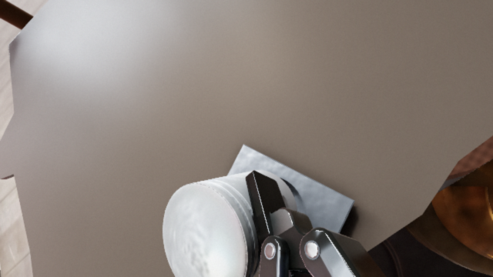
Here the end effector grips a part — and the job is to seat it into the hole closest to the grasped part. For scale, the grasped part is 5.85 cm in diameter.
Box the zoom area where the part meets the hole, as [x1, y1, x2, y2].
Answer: [130, 77, 330, 277]
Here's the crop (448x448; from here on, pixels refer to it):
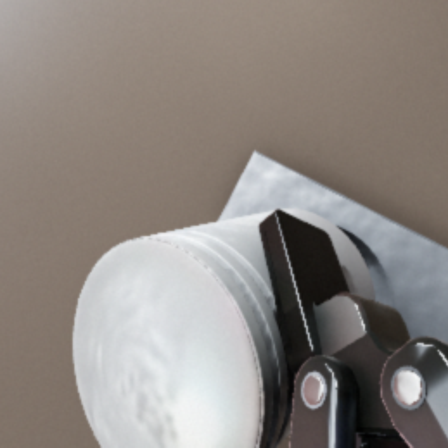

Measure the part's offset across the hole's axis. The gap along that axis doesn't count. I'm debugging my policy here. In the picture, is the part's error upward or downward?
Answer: Upward

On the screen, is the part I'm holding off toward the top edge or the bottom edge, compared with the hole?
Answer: top

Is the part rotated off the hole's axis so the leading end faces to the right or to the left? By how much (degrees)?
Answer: Right, 15°

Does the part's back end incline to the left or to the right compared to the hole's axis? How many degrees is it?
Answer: Left, 15°

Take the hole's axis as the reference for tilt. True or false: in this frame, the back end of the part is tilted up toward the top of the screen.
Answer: False

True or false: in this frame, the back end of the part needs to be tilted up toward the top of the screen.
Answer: True
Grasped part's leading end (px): (294, 292)
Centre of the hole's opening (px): (312, 298)
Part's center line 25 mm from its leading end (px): (255, 313)
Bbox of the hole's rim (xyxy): [241, 221, 391, 381]
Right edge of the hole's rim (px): (391, 301)
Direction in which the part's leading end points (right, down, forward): [0.54, 0.03, 0.84]
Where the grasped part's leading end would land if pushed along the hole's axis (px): (308, 286)
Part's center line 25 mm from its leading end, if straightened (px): (274, 300)
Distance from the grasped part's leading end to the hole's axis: 0.005 m
